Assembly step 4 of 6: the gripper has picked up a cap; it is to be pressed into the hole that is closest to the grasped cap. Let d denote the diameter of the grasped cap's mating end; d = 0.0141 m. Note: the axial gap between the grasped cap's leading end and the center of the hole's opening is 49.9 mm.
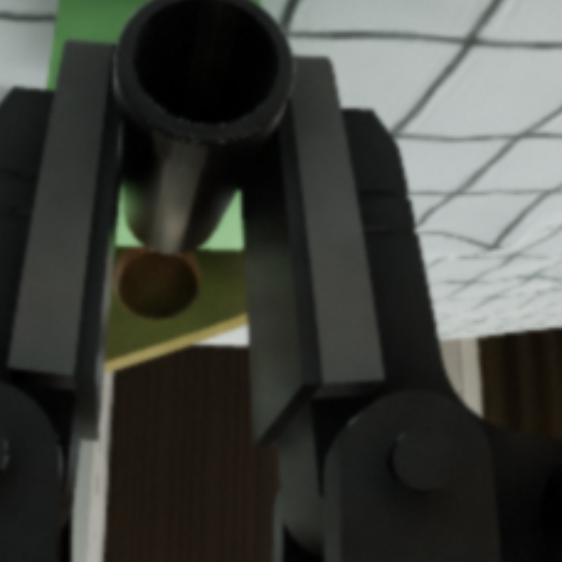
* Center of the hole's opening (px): [157, 278]
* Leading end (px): [172, 209]
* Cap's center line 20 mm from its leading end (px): [183, 156]
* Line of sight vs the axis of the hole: 12°
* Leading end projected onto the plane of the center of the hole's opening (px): [173, 281]
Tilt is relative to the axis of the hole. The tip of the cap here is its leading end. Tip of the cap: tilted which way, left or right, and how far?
4° to the left
